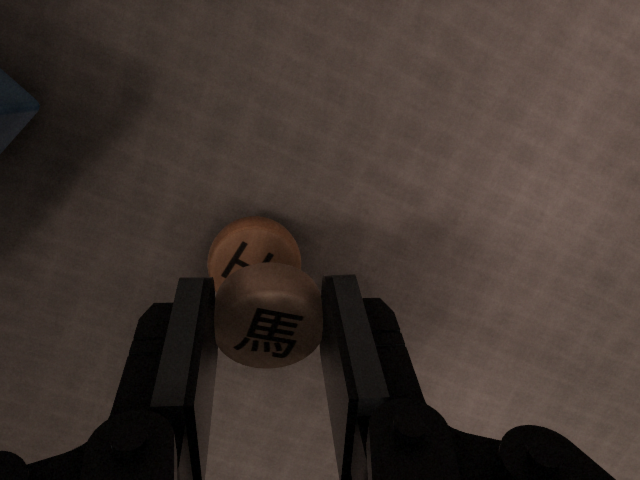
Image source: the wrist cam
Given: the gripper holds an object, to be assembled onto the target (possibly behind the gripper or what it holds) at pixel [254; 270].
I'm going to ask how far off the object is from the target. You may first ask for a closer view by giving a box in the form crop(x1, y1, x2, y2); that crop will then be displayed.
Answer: crop(160, 190, 370, 400)
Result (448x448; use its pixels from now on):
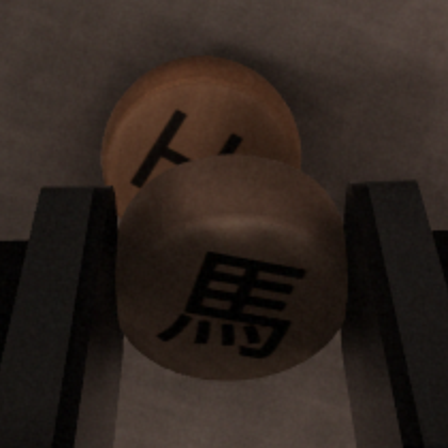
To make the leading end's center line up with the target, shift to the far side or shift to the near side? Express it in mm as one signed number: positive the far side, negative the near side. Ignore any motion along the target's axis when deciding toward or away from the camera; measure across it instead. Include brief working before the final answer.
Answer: Leading end at (231, 236), target at (202, 172)
Gap along the axis ≈ 19.3 mm
Pushed straight on, it lands at (227, 167)
Its miss has a component of 3.9 px to the near side
Scale that way ≈ 7.44 px/mm
Offset = 3.9 / 7.44 = 0.5 mm
Final answer: 0.5
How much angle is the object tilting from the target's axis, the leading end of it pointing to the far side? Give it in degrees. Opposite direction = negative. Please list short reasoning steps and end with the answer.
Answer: If it were straight, the object would be seen about 26° from end-on
It's seen about 44° from end-on
Its back end leans 44 - 26 = 18° to the far side, so its leading end points to the near side
Final answer: -18
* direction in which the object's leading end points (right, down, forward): [-0.09, -0.61, 0.79]
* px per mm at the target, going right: 8.1
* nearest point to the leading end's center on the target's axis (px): (203, 241)
